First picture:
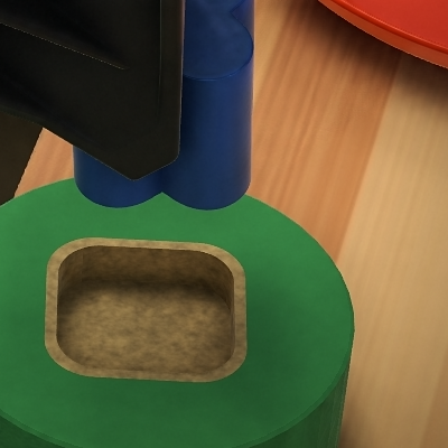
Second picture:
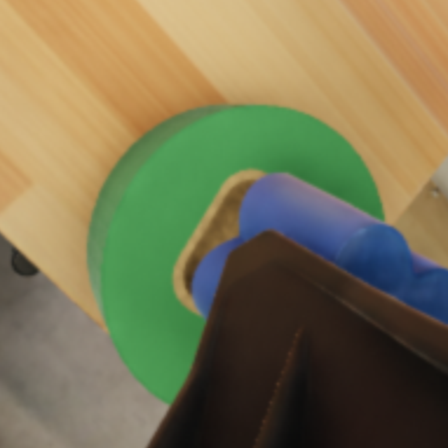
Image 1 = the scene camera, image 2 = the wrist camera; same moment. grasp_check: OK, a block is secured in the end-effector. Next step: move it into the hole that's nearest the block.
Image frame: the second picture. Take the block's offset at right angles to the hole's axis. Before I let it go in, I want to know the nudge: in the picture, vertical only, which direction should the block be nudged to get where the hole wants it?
Down
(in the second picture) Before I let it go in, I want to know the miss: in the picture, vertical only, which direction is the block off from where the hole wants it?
Up
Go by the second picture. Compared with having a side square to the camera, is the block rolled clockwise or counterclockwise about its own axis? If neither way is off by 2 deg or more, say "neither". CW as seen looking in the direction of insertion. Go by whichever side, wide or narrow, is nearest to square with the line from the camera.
Counterclockwise
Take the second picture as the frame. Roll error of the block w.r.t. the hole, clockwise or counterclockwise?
Clockwise
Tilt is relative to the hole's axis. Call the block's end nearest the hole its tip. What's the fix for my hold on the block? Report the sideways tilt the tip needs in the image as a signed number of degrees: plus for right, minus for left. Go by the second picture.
4°
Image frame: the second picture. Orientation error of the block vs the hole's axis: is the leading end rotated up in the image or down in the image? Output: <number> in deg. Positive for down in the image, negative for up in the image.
-8
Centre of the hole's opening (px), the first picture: [145, 308]
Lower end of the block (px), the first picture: [164, 142]
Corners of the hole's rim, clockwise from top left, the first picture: [59, 243], [233, 252], [235, 375], [54, 366]
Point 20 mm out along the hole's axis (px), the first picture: [151, 238]
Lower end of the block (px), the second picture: [280, 262]
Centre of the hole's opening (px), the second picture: [259, 256]
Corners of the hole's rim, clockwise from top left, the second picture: [242, 167], [337, 229], [276, 346], [170, 287]
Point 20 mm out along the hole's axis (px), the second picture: [286, 273]
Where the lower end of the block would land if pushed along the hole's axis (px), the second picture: [231, 233]
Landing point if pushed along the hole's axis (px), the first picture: [153, 271]
